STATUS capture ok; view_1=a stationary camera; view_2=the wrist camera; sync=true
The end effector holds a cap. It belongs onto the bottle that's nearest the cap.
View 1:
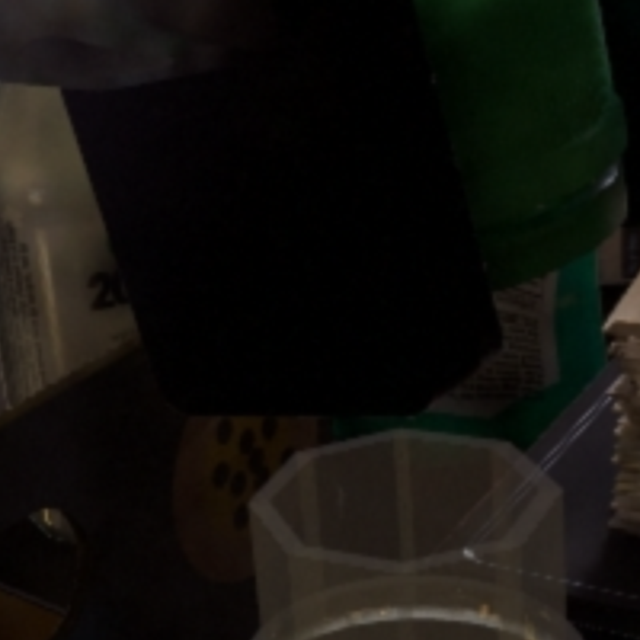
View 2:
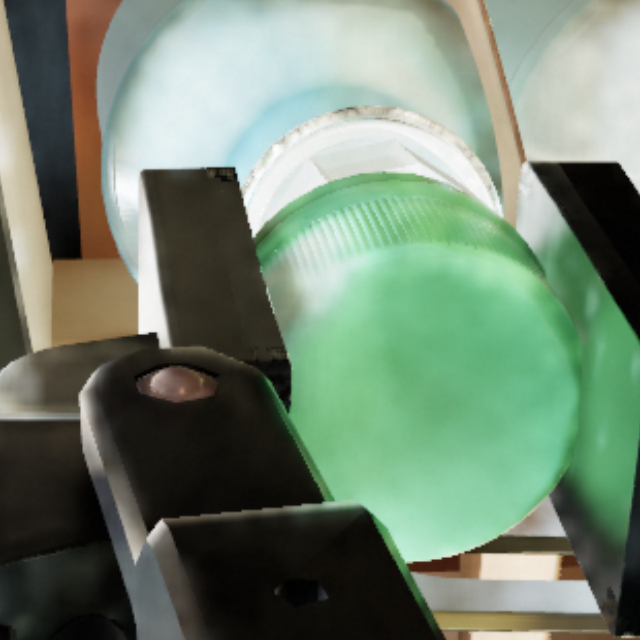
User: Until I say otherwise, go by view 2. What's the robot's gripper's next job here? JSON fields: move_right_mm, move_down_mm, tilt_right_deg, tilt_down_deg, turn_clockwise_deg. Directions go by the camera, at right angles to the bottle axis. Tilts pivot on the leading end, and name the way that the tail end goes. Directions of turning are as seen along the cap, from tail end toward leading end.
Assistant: {"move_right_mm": 4.1, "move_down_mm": 0.3, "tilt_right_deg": -2, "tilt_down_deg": -8, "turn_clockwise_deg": 0}
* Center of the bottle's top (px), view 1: [400, 496]
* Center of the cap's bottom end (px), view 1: [426, 245]
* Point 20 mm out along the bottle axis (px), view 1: [383, 233]
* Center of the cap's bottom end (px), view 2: [375, 321]
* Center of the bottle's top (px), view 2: [393, 281]
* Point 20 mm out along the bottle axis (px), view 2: [431, 332]
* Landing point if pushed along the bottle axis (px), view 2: [347, 277]
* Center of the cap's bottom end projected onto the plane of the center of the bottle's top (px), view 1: [439, 473]
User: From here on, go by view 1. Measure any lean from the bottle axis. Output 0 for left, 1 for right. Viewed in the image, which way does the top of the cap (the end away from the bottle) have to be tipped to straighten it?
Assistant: 1
